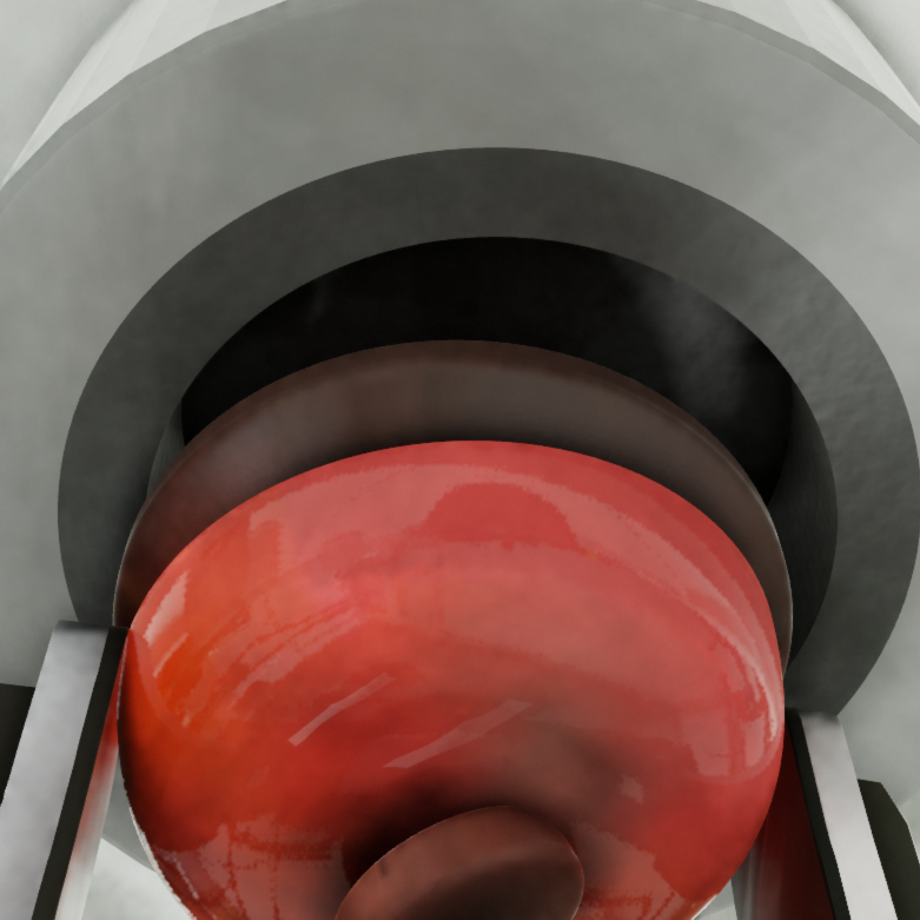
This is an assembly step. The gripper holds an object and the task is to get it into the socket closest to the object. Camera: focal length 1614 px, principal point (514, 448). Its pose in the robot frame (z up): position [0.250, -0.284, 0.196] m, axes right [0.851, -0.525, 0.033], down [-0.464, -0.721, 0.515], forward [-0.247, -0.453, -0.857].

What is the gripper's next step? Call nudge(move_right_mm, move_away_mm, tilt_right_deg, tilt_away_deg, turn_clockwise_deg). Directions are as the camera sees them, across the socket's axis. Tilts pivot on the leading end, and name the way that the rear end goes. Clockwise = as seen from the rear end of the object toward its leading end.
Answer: nudge(4.2, -6.9, 0, -2, 0)
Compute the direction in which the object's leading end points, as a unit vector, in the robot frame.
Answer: [0.02, 0.04, -1.00]
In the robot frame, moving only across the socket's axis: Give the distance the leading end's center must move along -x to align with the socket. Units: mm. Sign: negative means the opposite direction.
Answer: -7.2
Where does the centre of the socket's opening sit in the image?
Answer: (493, 555)
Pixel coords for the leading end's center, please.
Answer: (455, 627)
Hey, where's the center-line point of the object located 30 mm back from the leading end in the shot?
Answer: (458, 834)
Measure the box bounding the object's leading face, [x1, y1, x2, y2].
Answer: [119, 338, 785, 856]
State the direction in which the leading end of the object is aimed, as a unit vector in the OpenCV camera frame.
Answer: [-0.04, -0.55, 0.83]
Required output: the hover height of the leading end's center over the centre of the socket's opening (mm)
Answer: 3.6 mm
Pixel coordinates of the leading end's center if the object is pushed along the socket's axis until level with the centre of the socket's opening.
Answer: (455, 607)
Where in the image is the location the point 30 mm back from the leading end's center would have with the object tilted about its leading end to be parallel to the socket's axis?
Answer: (455, 824)
